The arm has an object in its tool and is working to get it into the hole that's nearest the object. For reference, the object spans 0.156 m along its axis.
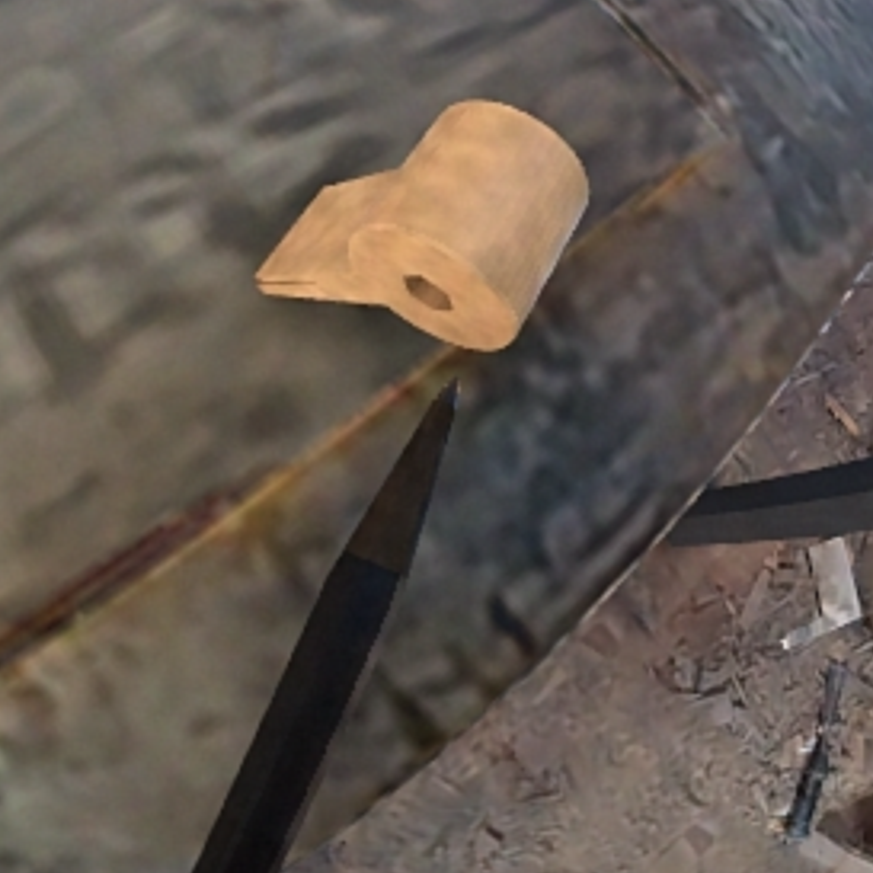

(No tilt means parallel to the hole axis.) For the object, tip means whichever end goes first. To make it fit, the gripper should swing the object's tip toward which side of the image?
Right
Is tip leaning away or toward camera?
toward
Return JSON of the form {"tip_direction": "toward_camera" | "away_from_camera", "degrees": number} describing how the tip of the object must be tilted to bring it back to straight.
{"tip_direction": "away_from_camera", "degrees": 3}
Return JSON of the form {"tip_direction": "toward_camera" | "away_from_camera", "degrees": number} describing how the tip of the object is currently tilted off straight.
{"tip_direction": "toward_camera", "degrees": 3}
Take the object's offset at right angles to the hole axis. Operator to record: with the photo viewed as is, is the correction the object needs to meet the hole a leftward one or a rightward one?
Leftward
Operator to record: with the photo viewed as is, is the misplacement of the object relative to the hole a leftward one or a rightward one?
Rightward
